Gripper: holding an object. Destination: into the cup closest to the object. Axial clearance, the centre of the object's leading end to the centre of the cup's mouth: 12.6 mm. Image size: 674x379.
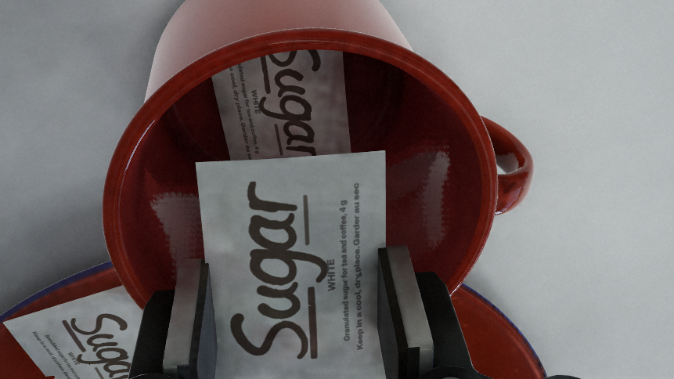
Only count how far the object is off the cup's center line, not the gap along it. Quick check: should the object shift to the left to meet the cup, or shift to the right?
It should shift to the right.

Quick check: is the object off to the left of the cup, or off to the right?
It's off to the left.

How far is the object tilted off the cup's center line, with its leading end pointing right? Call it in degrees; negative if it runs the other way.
-1

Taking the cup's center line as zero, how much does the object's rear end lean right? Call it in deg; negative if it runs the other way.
1

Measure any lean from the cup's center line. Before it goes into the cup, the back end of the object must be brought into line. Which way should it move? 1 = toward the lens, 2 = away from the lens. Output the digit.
2

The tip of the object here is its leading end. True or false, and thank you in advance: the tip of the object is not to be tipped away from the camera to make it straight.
True

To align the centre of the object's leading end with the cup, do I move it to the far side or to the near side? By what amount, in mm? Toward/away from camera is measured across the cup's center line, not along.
3.2 mm to the near side
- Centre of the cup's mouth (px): [307, 221]
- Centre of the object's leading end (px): [300, 269]
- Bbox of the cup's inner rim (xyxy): [118, 49, 483, 358]
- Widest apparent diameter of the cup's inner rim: 367 px
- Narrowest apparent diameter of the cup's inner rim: 305 px
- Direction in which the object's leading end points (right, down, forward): [-0.16, -0.42, 0.89]
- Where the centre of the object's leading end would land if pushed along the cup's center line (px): [294, 236]
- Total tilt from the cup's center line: 4°
